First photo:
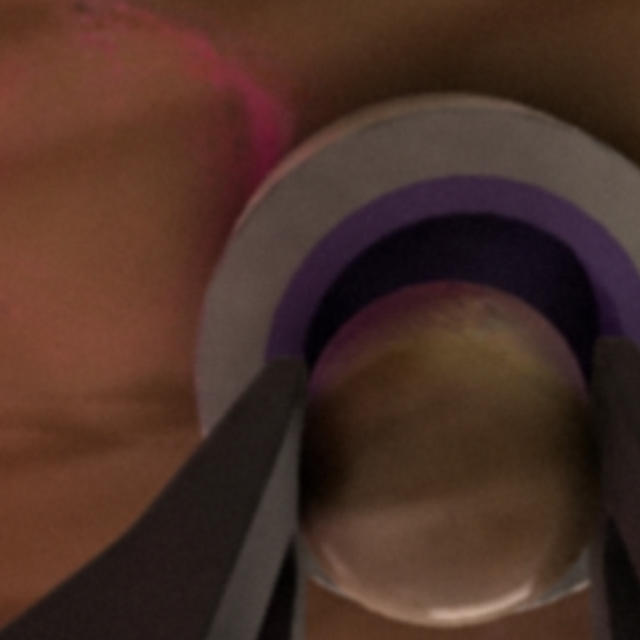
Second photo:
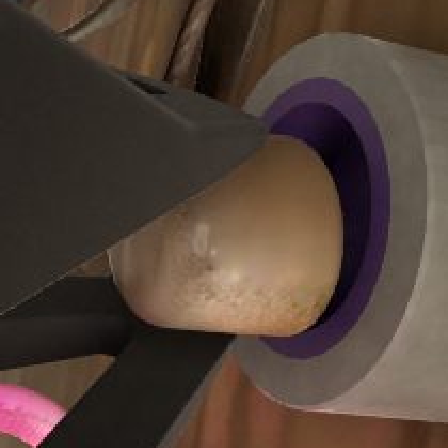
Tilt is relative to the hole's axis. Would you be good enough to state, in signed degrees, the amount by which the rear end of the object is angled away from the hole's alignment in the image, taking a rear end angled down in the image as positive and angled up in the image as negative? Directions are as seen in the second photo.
+4°
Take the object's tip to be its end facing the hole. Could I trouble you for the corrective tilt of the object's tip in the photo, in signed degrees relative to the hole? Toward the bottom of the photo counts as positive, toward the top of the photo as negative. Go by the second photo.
+4°
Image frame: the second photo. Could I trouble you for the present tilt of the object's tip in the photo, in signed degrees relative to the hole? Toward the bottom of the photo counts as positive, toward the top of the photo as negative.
-4°
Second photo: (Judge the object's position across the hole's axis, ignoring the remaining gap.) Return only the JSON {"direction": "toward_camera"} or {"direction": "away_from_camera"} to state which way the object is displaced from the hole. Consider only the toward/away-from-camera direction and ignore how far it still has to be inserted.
{"direction": "toward_camera"}
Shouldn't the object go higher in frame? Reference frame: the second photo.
Yes
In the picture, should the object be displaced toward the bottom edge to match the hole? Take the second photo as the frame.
No
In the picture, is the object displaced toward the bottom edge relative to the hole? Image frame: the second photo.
Yes
